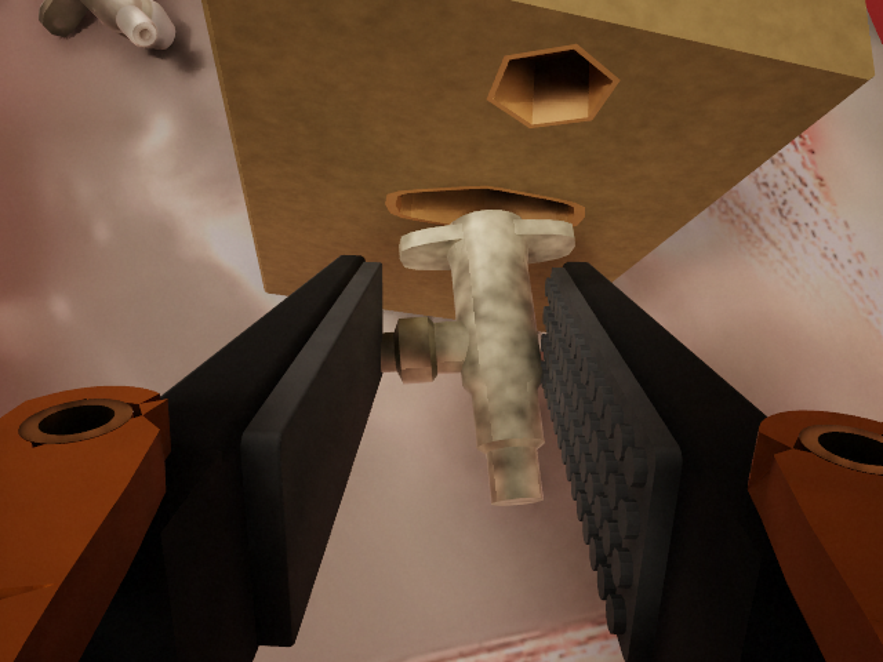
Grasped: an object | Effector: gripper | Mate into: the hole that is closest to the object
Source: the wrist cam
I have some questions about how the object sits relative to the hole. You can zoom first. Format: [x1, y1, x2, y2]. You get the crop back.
[190, 100, 680, 590]
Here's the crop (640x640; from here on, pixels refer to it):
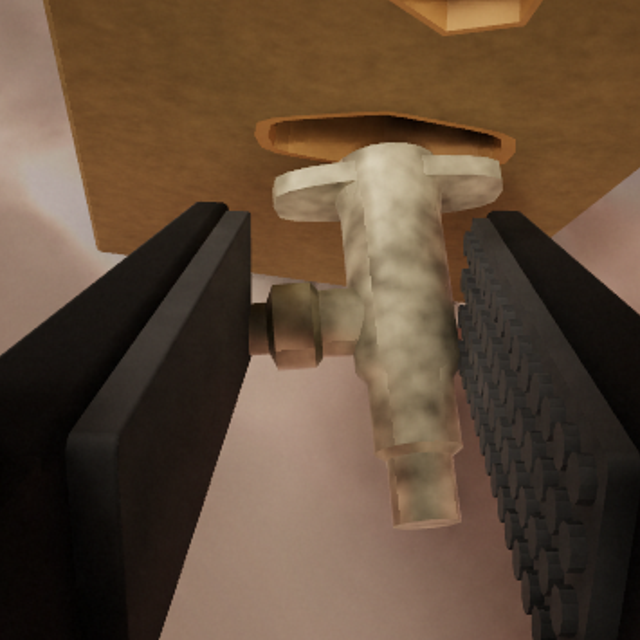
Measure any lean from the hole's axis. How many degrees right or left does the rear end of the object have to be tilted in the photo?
9° left.
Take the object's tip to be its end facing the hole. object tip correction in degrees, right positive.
9
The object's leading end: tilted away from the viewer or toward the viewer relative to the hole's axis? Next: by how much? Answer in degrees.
away, 5°
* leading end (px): (385, 171)
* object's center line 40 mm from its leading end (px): (418, 447)
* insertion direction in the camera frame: [0.08, -0.95, 0.29]
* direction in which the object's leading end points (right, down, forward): [-0.08, -0.92, 0.37]
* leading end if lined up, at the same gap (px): (381, 170)
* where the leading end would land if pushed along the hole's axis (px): (387, 145)
